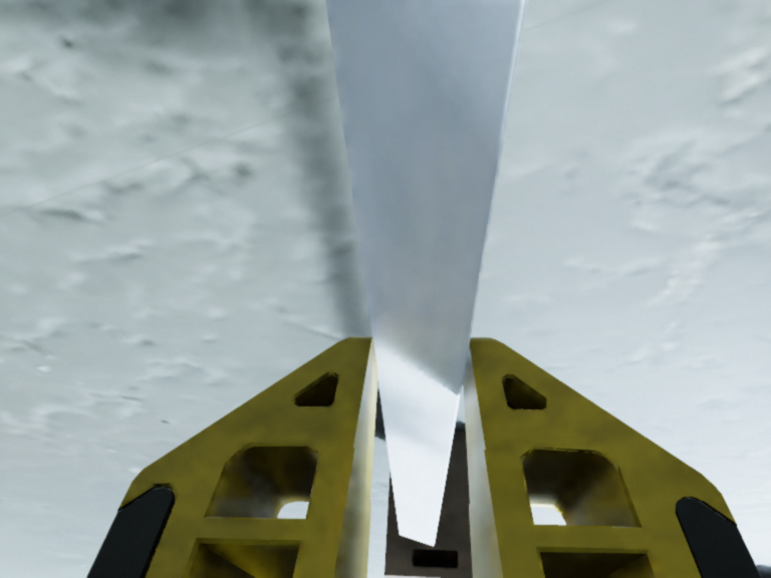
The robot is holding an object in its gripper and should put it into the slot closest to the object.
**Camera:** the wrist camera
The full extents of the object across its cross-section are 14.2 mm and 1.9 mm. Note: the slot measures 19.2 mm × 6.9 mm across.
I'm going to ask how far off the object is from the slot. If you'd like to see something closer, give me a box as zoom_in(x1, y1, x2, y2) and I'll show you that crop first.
zoom_in(330, 418, 490, 578)
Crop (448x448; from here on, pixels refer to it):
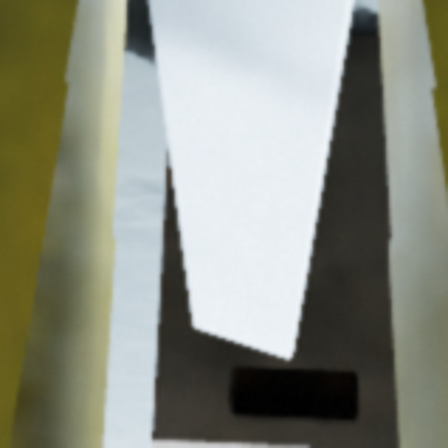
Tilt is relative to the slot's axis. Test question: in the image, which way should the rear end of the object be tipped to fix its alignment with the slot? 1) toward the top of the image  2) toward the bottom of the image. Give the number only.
1
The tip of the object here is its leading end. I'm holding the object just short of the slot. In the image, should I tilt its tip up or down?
Down
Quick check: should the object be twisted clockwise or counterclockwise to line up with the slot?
counterclockwise
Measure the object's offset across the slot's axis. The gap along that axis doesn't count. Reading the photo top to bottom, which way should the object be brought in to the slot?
Toward the bottom
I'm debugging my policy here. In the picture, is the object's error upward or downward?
Upward
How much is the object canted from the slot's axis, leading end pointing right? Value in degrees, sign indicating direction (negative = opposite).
-1
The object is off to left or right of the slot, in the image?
Left
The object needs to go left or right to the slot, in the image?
Right
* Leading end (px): (243, 336)
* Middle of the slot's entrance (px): (293, 393)
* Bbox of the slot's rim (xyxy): [228, 366, 358, 420]
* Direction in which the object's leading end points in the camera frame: [0.04, 0.49, 0.87]
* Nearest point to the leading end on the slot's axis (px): (293, 340)
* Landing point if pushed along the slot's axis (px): (248, 389)
